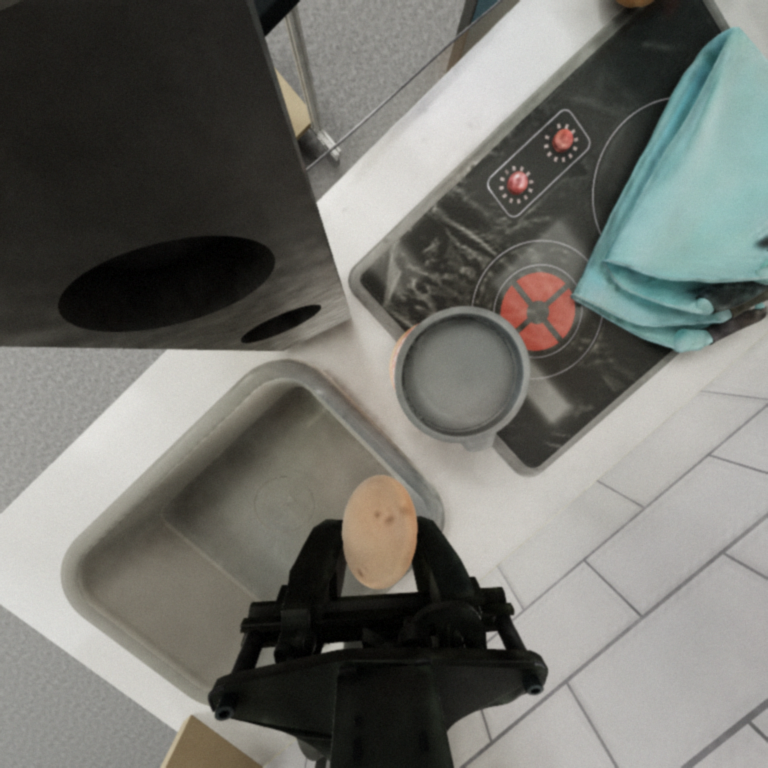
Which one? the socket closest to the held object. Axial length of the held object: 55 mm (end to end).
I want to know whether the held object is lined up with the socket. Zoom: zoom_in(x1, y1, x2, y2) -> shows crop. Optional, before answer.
zoom_in(100, 230, 490, 620)
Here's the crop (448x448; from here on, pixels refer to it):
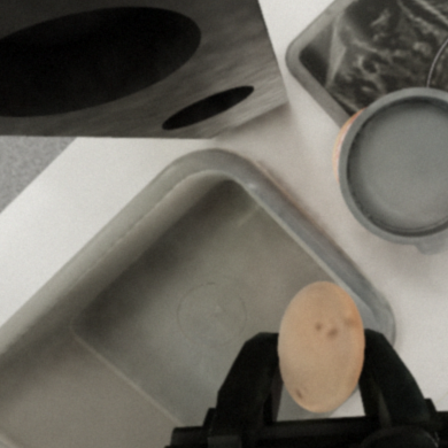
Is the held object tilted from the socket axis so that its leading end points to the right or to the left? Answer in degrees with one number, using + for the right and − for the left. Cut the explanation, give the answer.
27.0
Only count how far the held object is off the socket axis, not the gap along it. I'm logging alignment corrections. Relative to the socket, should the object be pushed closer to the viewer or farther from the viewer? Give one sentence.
It should be pushed closer to the viewer.
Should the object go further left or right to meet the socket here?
left
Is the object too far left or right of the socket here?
right
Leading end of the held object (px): [323, 284]
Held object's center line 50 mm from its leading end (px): [319, 391]
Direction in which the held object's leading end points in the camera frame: [0.04, -0.99, -0.15]
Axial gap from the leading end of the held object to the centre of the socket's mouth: 81.0 mm
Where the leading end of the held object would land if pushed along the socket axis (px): [230, 105]
